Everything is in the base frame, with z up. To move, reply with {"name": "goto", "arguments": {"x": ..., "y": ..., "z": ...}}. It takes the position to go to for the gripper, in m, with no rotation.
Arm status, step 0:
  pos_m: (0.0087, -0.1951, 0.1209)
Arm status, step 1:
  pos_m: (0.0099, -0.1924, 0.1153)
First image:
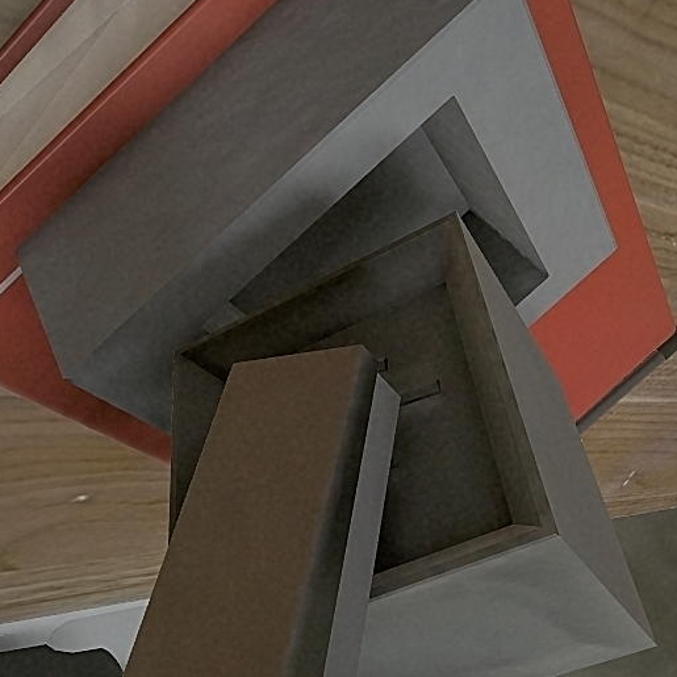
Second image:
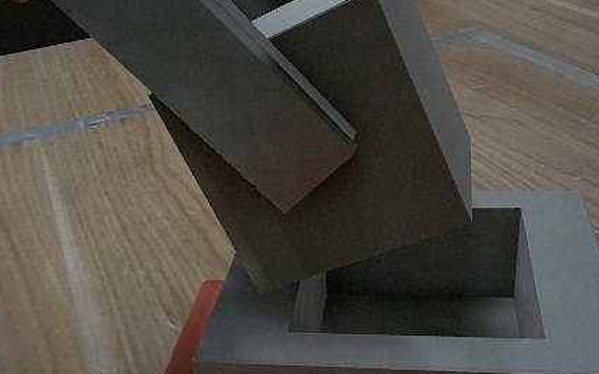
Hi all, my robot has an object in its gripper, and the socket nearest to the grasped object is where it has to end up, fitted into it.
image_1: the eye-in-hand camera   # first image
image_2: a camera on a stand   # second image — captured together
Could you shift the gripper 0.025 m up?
{"name": "goto", "arguments": {"x": 0.0099, "y": -0.1924, "z": 0.1403}}
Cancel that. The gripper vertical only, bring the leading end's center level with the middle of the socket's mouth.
{"name": "goto", "arguments": {"x": 0.0099, "y": -0.1924, "z": 0.1014}}
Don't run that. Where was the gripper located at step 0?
(0.0087, -0.1951, 0.1209)
